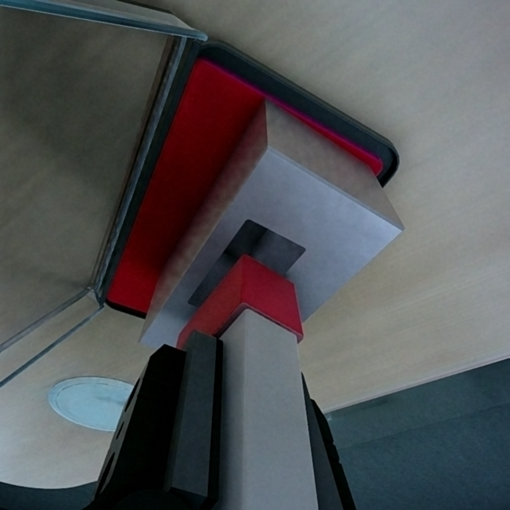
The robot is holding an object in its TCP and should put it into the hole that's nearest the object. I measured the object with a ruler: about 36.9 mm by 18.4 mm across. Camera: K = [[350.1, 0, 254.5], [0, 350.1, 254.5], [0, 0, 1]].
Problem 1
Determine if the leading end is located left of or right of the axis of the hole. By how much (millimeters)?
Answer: 2.0 mm left
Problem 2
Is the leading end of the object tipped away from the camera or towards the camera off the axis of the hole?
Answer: away
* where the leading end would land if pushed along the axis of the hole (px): (235, 298)
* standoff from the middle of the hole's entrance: 4.9 mm
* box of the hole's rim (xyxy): [186, 218, 307, 323]
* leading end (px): (234, 310)
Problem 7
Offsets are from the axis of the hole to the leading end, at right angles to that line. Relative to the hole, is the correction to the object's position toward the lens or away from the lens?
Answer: Toward the lens
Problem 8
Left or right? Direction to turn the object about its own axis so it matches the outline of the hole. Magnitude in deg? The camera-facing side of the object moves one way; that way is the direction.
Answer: 4.1 deg left
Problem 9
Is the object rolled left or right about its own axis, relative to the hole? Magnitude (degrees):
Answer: 4.1 deg right
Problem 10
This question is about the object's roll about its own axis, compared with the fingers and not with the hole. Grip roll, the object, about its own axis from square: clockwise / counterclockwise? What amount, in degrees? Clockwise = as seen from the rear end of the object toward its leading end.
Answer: 6.5 deg clockwise
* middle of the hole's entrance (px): (242, 277)
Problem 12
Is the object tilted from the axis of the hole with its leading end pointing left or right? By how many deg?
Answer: 0.2 deg left
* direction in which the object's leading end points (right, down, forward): [-0.01, -0.50, 0.87]
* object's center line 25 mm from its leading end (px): (229, 375)
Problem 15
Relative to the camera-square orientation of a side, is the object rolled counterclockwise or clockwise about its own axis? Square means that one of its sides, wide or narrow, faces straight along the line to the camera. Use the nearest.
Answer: clockwise
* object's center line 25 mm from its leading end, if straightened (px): (229, 386)
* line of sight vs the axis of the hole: 43.2 deg
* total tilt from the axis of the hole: 9.5 deg
